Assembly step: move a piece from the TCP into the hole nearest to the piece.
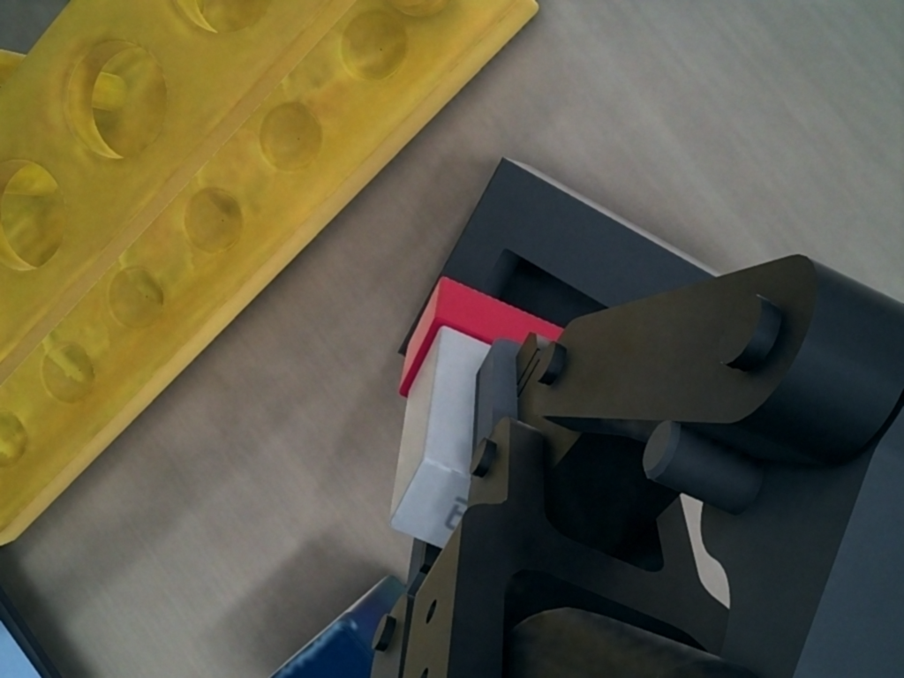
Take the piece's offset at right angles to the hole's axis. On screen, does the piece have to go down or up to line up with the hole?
Up

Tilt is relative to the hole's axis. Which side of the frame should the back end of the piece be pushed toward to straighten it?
Left

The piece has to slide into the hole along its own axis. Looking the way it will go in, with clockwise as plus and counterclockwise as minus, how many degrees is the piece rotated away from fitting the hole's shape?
-2°

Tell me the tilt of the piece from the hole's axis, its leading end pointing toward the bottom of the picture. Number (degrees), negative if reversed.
-18

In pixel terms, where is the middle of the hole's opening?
[558, 327]

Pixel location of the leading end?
[509, 347]

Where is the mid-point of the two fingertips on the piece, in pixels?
[516, 444]

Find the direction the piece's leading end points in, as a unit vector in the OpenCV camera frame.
[0.04, -0.41, 0.91]

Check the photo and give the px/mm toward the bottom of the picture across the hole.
4.4

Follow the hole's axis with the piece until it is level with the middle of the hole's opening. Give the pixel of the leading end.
[535, 335]

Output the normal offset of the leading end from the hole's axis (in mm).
5.6 mm
